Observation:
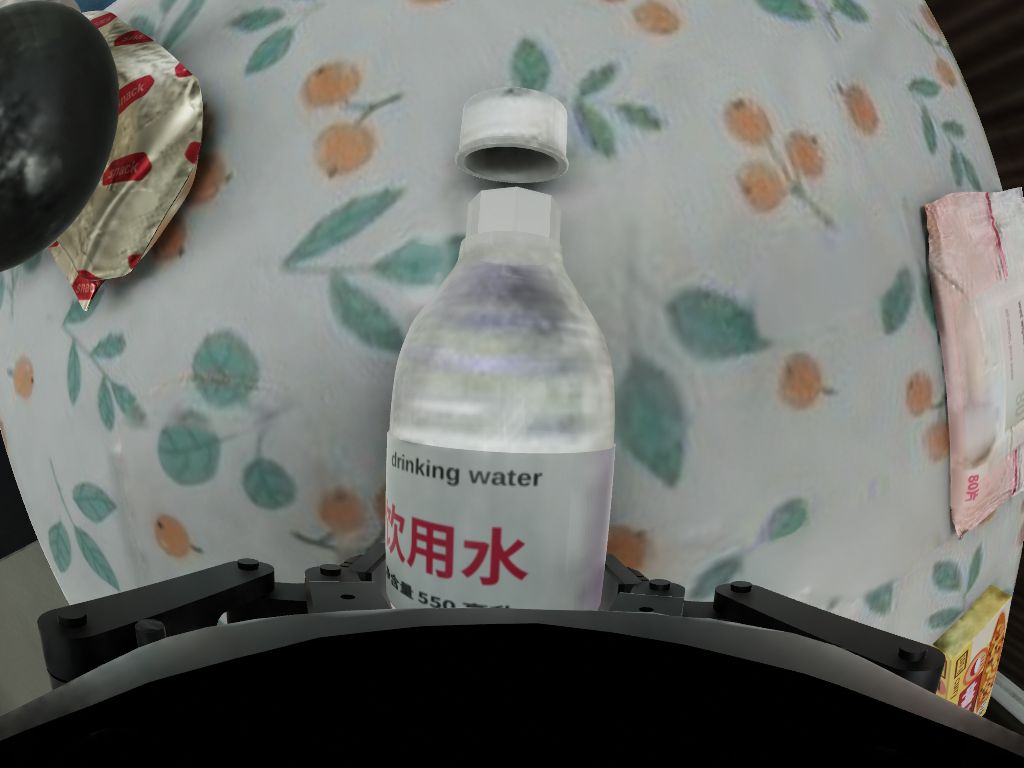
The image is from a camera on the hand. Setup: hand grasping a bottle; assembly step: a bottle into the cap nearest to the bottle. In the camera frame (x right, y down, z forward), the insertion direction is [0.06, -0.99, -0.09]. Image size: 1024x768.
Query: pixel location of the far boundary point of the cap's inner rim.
[511, 180]
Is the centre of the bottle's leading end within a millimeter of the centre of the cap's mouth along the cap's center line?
no
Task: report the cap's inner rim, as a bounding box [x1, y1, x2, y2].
[464, 146, 559, 180]
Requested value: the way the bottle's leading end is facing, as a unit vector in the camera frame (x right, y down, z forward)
[0.05, -1.00, 0.01]
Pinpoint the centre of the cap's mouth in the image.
[511, 165]
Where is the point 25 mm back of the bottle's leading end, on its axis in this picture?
[509, 292]
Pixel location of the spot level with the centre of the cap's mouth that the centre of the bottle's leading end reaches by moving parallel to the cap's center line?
[517, 166]
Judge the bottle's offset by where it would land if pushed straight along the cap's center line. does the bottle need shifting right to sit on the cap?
no
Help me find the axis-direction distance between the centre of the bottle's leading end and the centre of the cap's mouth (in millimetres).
11.8
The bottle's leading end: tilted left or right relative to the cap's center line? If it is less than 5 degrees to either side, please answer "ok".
ok
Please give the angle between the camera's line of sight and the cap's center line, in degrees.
69
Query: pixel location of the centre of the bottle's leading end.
[514, 205]
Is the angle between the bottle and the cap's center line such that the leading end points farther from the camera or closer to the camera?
farther
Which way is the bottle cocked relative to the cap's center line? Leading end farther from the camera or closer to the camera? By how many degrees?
6 degrees farther
